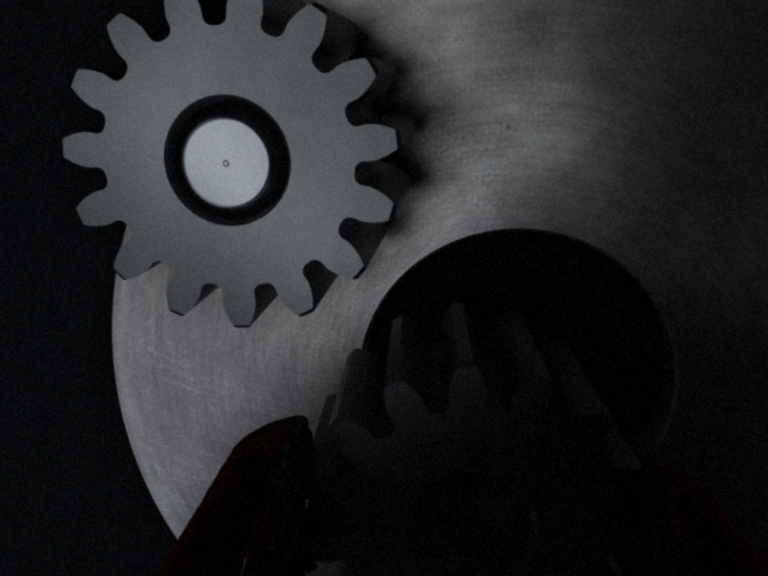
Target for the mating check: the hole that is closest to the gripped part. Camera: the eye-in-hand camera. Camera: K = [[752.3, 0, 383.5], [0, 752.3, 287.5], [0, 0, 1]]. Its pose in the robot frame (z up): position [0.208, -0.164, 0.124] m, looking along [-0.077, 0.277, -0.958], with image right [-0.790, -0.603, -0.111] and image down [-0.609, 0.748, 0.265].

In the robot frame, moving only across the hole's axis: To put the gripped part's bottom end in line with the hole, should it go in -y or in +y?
-y

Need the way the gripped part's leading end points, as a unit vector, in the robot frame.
[0.04, 0.05, -1.00]

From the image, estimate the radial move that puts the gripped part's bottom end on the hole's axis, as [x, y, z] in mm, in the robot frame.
[-4.0, -8.8, 0.0]

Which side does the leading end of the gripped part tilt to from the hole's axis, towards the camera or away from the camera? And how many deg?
away, 1°

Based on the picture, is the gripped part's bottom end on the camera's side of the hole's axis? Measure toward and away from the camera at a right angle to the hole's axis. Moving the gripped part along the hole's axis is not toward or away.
no

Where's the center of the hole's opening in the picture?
(514, 383)

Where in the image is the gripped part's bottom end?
(460, 436)

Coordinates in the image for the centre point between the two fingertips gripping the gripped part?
(466, 478)

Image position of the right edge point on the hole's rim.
(676, 377)

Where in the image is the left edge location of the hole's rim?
(361, 388)

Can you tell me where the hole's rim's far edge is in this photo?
(520, 521)

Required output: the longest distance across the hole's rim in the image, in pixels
313 px

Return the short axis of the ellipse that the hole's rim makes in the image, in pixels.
285 px

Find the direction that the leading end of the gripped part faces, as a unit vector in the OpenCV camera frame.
[0.05, -0.25, 0.97]

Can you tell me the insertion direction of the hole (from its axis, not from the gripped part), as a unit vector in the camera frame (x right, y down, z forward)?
[0.11, -0.26, 0.96]

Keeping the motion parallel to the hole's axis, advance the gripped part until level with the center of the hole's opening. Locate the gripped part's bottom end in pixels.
(461, 406)
